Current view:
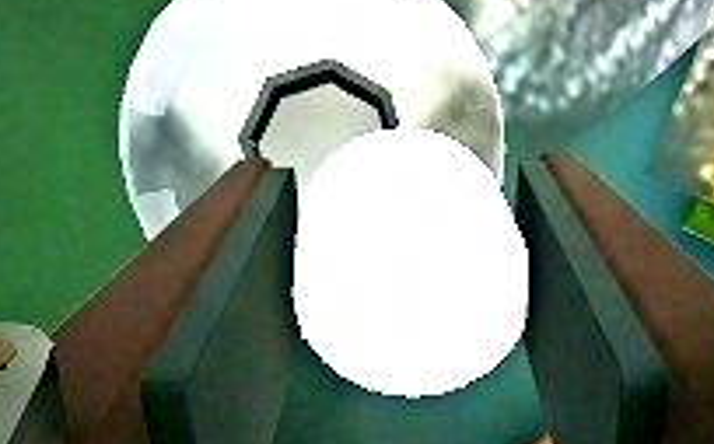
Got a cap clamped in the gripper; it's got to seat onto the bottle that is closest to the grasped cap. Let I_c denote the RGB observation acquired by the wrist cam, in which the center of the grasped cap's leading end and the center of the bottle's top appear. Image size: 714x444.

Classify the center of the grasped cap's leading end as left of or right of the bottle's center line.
Right
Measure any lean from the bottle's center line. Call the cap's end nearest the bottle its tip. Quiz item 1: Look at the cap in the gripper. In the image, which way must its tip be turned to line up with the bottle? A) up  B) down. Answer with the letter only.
B
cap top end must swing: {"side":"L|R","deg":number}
{"side":"R","deg":4}
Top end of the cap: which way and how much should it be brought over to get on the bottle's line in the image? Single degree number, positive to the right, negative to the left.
4°
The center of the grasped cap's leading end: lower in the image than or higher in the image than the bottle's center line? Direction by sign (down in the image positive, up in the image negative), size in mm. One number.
11.6
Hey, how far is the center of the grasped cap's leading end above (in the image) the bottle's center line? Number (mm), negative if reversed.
-11.6
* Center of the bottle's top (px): [323, 148]
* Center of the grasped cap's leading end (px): [403, 235]
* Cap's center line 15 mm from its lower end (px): [405, 281]
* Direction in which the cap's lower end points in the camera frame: [-0.03, -0.52, 0.85]
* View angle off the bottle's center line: 3 deg
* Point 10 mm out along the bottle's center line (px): [322, 143]
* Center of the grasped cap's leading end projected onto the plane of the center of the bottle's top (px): [399, 232]
